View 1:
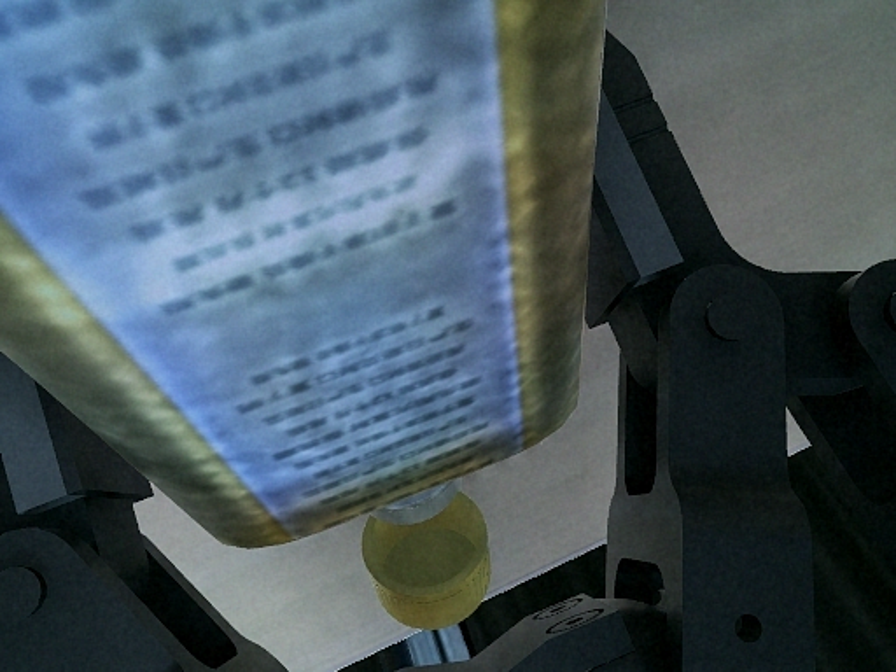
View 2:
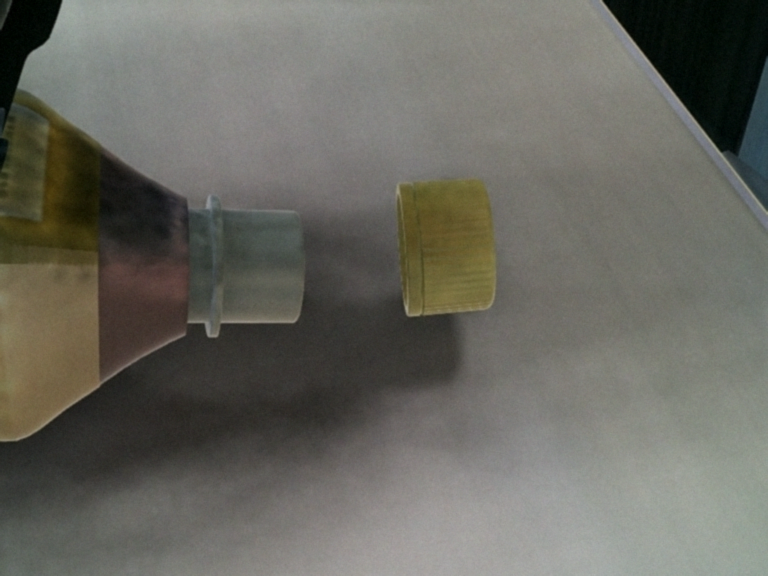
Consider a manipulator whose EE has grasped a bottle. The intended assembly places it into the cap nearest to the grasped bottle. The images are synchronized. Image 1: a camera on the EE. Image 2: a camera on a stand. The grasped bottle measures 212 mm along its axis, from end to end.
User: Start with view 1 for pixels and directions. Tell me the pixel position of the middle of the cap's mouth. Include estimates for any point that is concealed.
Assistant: (424, 536)

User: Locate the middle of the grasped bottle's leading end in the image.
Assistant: (406, 469)

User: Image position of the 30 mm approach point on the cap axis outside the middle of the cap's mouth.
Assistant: (407, 464)

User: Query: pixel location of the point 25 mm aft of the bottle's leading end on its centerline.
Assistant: (387, 421)

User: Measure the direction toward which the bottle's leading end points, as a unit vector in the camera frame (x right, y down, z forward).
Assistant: [0.11, 0.51, 0.85]

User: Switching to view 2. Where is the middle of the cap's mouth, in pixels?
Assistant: (402, 249)

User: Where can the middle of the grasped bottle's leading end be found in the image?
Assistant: (296, 266)

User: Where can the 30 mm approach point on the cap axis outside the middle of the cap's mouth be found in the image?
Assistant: (270, 259)

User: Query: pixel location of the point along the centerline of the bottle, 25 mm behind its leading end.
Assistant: (184, 265)

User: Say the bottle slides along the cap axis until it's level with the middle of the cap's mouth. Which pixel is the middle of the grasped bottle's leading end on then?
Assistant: (402, 258)

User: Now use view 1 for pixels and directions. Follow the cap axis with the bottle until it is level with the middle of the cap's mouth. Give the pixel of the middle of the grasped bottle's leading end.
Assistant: (420, 527)

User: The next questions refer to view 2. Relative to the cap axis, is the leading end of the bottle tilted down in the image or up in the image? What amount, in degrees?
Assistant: 4.9 degrees down

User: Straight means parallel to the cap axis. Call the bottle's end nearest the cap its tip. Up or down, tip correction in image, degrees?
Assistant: Up 4.9°

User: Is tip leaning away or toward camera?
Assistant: away

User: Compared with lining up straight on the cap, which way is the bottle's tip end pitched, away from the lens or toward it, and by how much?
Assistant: Away from the lens, 11.8°

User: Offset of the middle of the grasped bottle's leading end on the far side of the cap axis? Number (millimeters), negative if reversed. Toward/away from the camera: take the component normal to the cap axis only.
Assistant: 1.9

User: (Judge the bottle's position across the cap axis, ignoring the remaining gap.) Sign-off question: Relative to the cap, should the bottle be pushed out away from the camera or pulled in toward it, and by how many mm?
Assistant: In toward the camera, 1.9 mm
